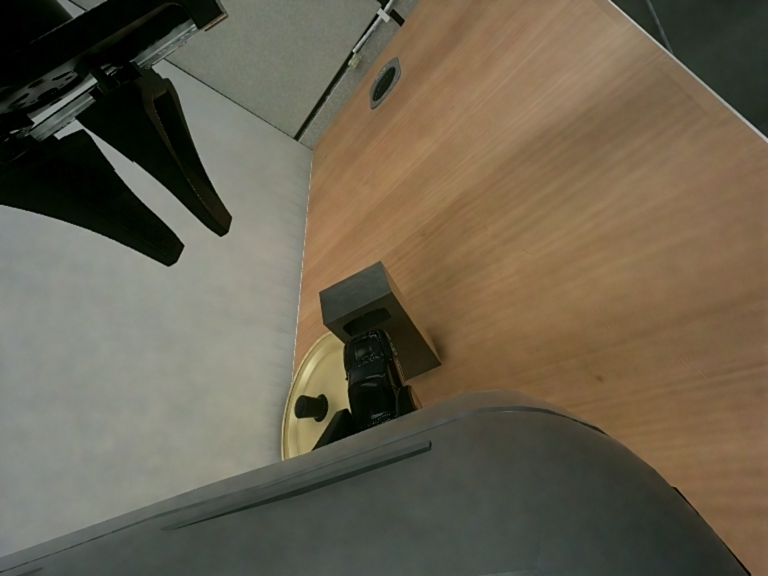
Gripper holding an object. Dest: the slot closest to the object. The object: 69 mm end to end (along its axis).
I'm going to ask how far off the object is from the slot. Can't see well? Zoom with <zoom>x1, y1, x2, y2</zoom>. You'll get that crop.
<zoom>270, 240, 460, 430</zoom>
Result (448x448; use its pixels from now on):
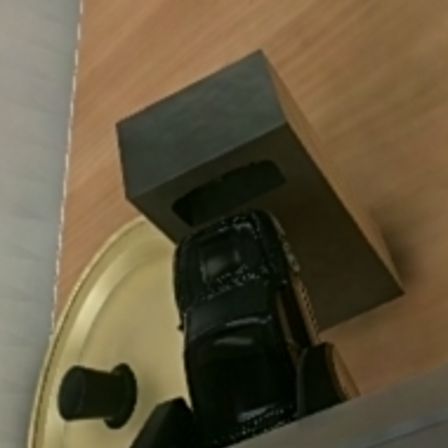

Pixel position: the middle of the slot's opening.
(227, 192)

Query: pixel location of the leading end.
(221, 223)

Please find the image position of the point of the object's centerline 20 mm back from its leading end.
(240, 299)

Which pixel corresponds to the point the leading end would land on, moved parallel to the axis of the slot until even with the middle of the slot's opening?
(214, 195)

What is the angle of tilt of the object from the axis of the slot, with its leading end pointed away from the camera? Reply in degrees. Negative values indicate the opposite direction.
-8

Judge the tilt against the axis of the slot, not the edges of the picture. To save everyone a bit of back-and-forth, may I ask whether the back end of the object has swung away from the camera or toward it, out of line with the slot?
Away

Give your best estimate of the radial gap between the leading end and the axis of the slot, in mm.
3.4
